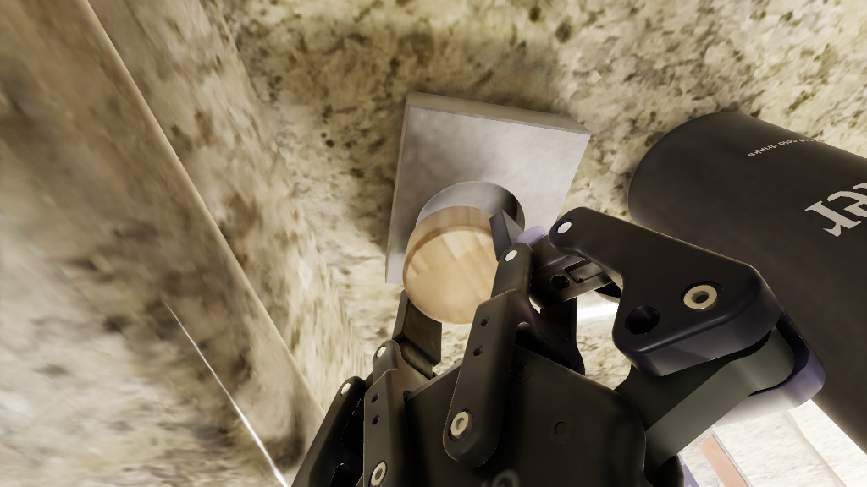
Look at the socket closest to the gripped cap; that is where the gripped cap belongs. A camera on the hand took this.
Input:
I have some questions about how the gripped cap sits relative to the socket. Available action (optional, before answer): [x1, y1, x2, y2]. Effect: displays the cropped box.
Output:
[310, 120, 540, 350]
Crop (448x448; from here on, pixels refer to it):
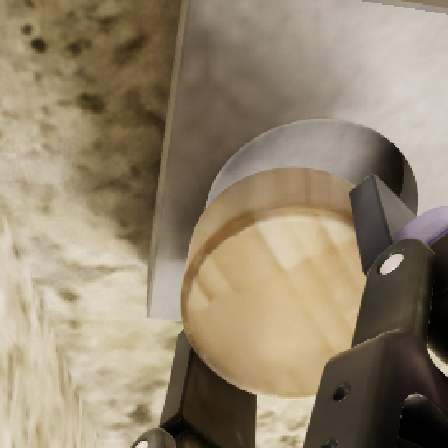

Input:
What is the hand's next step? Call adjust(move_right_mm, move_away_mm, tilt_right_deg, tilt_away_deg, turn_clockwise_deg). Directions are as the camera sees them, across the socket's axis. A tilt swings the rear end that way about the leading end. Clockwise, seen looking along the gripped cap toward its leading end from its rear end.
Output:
adjust(7.7, -3.9, 5, 8, 0)
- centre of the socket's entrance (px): x=312, y=217
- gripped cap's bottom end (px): x=291, y=260
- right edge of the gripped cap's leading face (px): x=392, y=237
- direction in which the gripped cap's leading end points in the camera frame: [0.04, -0.47, 0.88]

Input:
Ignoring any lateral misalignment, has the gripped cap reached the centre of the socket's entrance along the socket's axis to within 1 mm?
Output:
no
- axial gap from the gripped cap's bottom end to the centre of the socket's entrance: 0.0099 m
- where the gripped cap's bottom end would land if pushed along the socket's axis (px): x=285, y=237
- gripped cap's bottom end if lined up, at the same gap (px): x=318, y=239
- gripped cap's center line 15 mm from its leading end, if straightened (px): x=300, y=299
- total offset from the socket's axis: 0.0086 m
